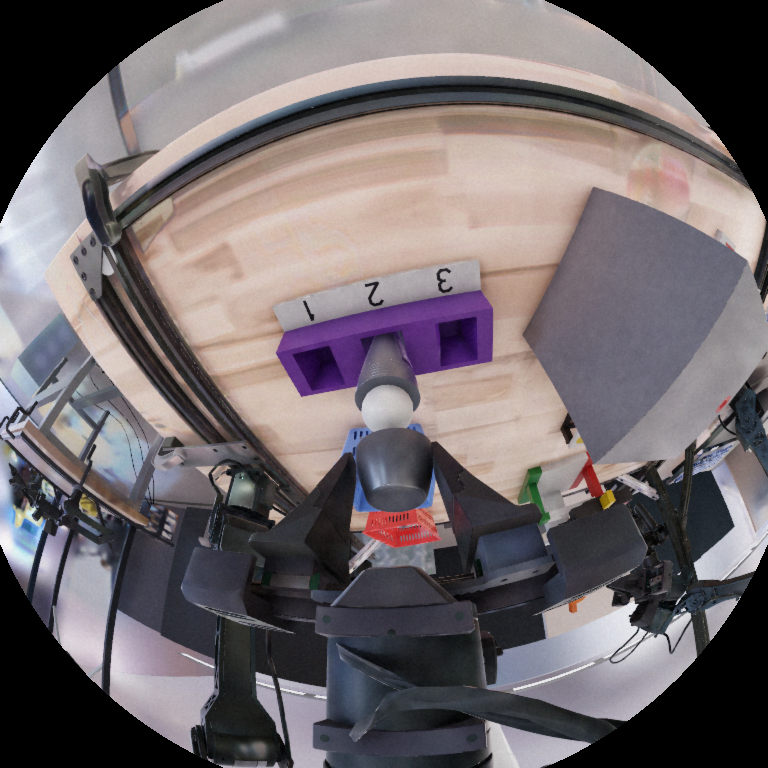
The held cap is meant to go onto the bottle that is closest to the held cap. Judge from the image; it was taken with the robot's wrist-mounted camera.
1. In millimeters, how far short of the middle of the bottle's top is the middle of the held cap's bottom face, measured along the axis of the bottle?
17 mm

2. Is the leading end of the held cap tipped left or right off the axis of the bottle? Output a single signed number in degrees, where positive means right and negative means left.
0

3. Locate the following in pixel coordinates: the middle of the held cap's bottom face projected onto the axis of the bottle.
(389, 453)

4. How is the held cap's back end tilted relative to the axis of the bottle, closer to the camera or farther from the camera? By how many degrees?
Closer, 5°

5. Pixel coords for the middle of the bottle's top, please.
(388, 430)

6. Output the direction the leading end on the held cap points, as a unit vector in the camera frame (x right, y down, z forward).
[-0.03, -0.62, 0.78]

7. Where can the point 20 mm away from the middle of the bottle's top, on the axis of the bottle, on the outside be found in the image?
(389, 458)

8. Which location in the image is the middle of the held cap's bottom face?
(394, 453)

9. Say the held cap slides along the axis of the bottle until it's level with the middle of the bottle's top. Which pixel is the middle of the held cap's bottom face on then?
(393, 430)
